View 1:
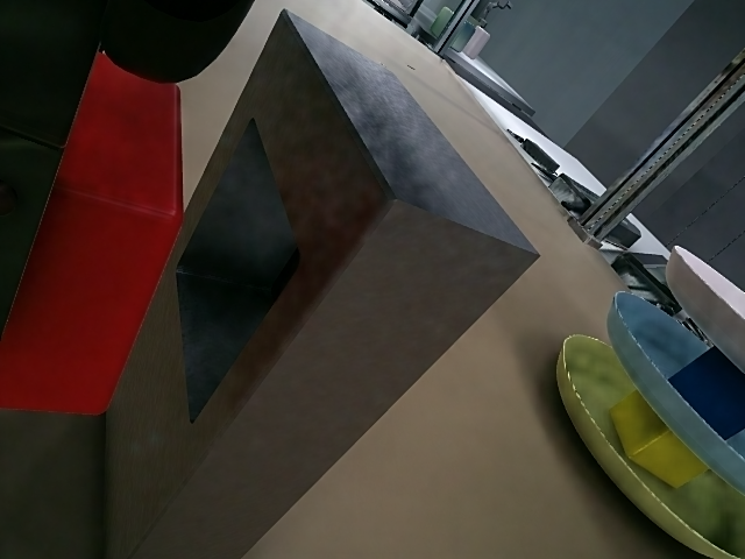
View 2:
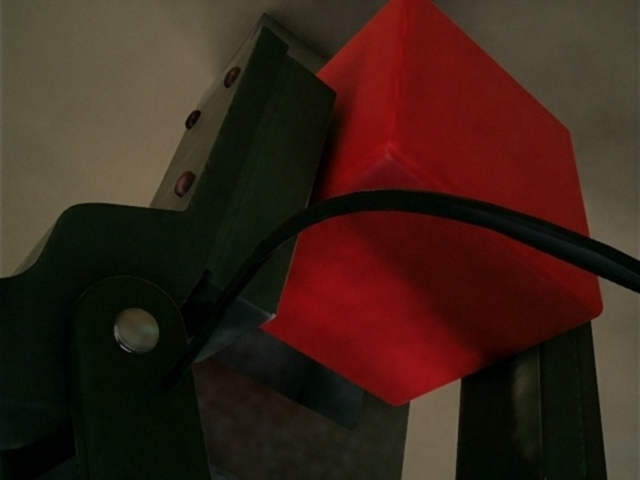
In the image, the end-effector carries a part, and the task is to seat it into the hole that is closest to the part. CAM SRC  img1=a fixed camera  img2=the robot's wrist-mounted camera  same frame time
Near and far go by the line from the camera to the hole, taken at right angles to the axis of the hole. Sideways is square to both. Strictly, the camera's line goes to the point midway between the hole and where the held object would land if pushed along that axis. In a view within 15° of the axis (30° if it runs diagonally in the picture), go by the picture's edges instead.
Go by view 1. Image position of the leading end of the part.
(146, 242)
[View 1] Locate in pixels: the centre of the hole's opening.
(222, 265)
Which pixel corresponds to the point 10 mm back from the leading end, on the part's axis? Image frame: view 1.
(90, 229)
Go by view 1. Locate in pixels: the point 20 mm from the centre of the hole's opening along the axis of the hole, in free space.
(128, 244)
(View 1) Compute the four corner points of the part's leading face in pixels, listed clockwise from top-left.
(183, 84), (188, 218), (105, 419), (123, 256)
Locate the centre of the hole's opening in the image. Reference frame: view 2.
(289, 292)
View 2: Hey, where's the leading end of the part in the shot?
(321, 264)
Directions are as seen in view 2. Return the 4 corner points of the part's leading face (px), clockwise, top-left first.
(255, 132), (407, 241), (395, 411), (197, 297)
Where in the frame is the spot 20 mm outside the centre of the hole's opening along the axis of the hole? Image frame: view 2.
(337, 254)
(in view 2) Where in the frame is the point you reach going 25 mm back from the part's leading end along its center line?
(401, 207)
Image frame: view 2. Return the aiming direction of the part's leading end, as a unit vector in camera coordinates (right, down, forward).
[-0.62, 0.47, 0.62]
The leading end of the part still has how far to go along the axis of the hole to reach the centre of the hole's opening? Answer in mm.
17.5 mm
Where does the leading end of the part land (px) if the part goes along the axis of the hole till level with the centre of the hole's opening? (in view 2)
(280, 297)
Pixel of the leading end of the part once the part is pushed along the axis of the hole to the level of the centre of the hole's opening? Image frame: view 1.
(229, 262)
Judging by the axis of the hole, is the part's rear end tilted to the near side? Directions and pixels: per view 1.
no
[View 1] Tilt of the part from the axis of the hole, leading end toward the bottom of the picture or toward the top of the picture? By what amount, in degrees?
0°
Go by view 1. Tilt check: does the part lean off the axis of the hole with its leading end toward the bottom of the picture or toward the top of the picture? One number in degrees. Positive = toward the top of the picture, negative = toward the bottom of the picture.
0
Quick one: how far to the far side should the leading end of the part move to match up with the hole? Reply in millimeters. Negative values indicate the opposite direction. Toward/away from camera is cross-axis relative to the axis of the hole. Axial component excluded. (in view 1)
+3.4
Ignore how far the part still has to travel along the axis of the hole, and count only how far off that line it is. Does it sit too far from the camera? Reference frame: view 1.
No.
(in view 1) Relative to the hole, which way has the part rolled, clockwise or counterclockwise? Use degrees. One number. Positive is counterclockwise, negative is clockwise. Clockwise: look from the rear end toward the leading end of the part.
+2
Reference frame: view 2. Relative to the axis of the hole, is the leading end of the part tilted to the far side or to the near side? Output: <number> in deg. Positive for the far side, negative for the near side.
-4
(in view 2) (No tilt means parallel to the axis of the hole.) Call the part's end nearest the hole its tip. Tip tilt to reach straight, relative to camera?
4° away from the camera.
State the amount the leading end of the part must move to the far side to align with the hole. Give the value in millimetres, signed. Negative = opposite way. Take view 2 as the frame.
+3.5
